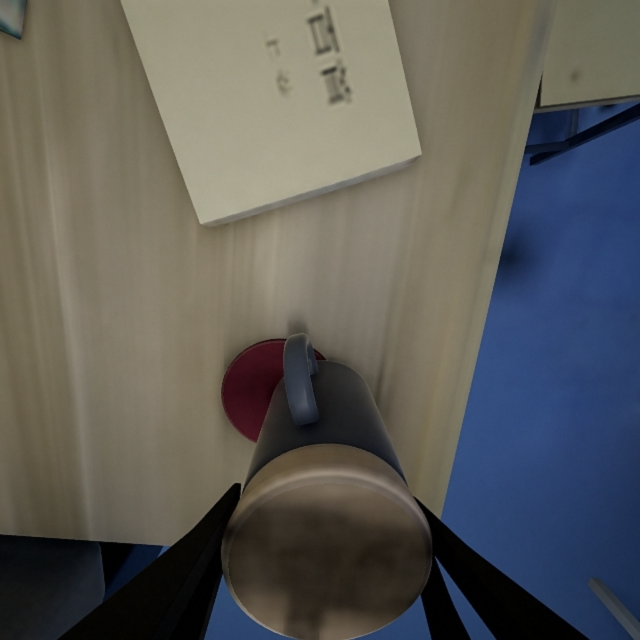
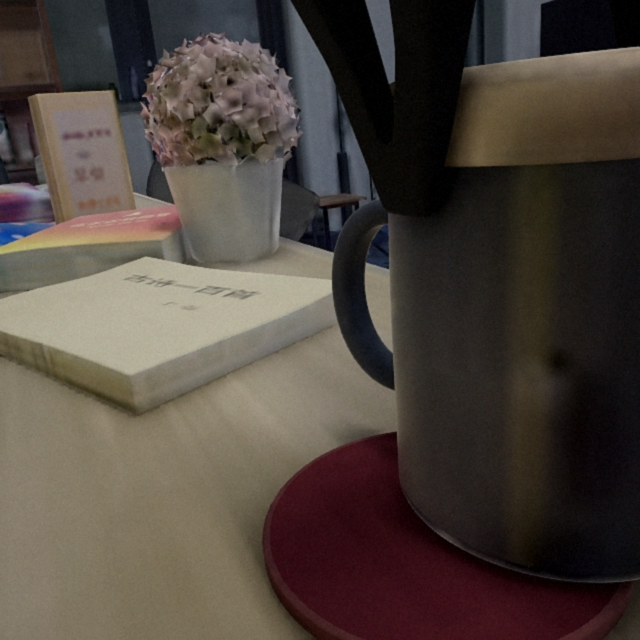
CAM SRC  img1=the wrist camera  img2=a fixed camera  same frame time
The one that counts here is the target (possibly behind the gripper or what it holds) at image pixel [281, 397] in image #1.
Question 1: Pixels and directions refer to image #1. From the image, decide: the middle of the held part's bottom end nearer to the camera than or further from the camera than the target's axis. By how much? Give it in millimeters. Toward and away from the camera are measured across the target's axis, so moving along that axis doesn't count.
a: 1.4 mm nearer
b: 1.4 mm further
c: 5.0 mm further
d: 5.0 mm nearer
c
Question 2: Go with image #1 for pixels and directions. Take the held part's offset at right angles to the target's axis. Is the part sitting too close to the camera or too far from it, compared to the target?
Too far
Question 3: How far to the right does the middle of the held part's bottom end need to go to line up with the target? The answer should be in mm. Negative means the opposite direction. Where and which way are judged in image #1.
-32.7
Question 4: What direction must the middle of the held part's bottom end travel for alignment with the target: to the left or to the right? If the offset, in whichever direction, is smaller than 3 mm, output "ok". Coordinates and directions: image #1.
left
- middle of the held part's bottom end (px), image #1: [322, 408]
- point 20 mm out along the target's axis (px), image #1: [277, 412]
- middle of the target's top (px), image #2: [437, 514]
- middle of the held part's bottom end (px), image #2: [544, 478]
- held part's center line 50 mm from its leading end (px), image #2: [551, 306]
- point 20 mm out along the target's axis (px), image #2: [435, 447]
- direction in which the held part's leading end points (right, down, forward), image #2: [0.09, 0.95, 0.31]
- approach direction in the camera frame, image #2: [0.09, 0.95, 0.31]
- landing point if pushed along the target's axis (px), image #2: [544, 484]
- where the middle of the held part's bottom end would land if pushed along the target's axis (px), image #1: [322, 407]
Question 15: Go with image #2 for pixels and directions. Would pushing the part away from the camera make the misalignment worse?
Yes
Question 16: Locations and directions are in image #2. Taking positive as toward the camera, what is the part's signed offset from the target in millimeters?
-17.8 mm
